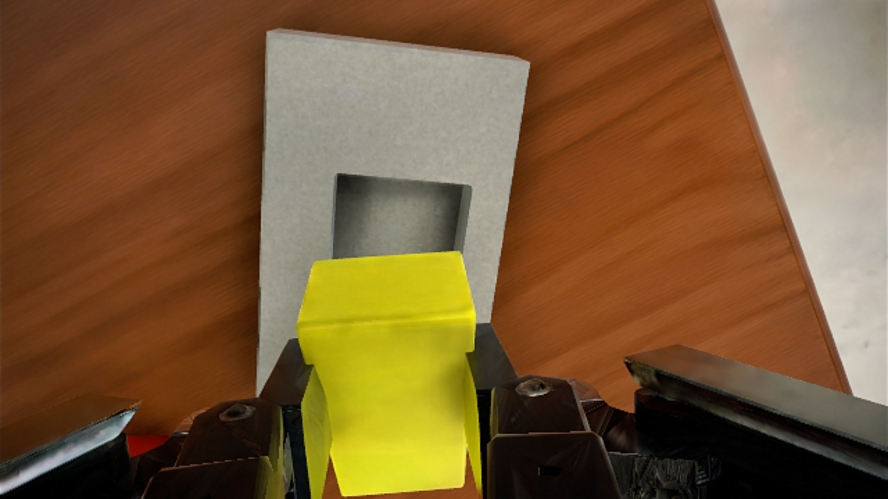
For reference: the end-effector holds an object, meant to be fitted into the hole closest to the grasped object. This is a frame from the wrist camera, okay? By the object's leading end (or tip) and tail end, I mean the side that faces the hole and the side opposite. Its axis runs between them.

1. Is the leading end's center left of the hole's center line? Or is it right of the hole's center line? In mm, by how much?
right, 0.2 mm
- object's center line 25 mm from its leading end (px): (398, 456)
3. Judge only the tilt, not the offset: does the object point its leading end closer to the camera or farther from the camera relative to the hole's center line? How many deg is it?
closer, 4°
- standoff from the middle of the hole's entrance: 29.1 mm
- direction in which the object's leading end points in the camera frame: [-0.07, -0.40, 0.91]
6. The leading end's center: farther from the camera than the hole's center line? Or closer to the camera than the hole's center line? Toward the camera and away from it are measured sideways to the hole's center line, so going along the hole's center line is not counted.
farther
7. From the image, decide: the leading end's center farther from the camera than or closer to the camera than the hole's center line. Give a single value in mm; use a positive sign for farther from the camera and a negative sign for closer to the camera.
5.5
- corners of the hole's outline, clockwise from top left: (334, 172), (472, 185), (442, 409), (319, 402)
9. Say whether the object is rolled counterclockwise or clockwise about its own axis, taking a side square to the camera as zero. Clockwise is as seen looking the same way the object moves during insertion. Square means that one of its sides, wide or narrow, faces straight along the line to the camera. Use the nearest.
counterclockwise
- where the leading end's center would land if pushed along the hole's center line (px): (394, 319)
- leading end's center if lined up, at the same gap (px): (394, 355)
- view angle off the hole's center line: 24°
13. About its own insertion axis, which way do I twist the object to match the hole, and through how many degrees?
Clockwise, through 9 degrees.
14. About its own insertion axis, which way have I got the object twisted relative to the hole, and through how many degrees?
Counterclockwise, through 9 degrees.
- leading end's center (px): (396, 378)
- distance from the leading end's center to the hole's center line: 5.5 mm
